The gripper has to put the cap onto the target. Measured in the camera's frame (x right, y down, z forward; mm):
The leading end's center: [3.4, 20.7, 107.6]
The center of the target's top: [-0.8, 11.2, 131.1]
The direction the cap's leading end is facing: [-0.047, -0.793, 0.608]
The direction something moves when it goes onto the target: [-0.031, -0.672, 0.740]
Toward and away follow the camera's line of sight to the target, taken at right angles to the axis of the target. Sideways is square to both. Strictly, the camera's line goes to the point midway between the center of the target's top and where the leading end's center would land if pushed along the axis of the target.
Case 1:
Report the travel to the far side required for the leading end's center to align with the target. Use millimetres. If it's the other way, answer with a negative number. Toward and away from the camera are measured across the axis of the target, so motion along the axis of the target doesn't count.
8.6
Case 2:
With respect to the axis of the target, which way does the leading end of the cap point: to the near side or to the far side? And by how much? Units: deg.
10 degrees to the near side
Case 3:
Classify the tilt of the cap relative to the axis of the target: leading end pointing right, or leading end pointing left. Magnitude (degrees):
1 degree left
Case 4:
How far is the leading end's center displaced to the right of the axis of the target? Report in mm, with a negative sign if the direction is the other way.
3.8
